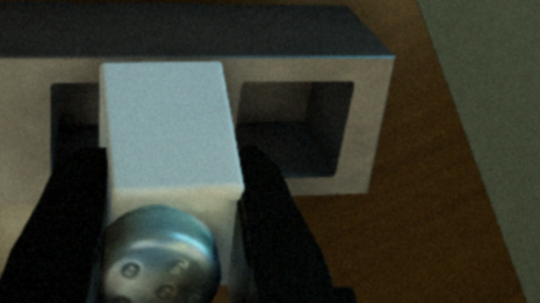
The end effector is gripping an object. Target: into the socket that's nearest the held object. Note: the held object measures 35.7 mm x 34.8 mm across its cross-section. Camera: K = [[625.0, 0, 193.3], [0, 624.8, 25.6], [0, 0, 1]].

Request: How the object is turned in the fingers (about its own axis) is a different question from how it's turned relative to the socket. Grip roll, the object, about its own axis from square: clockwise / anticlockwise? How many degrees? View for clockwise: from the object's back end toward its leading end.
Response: 1 degree anticlockwise
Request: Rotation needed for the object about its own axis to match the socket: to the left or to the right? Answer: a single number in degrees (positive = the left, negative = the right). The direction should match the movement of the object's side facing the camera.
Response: -1
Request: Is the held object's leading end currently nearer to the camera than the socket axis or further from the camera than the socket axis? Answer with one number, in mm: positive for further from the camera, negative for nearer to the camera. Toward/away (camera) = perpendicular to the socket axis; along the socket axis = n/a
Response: -6.7
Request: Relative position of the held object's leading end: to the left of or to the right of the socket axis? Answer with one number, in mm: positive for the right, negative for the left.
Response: 14.7
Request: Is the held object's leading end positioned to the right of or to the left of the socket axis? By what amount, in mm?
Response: 14.7 mm right
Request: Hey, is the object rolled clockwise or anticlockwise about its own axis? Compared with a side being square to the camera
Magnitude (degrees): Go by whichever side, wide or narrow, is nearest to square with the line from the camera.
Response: 6 degrees clockwise
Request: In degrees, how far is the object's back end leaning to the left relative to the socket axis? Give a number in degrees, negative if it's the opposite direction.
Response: 1
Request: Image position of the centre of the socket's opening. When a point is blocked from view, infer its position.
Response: [110, 134]
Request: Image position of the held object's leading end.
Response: [158, 112]
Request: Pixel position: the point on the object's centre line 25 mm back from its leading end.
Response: [163, 163]
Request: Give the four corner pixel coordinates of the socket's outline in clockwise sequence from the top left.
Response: [47, 83], [173, 82], [168, 181], [50, 185]
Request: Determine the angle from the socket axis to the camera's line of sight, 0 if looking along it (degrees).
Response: 33
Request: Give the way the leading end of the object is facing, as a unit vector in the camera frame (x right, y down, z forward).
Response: [-0.10, -0.40, 0.91]
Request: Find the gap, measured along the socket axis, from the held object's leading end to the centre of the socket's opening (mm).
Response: 1.0
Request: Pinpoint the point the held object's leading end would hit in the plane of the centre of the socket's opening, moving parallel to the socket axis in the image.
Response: [158, 111]
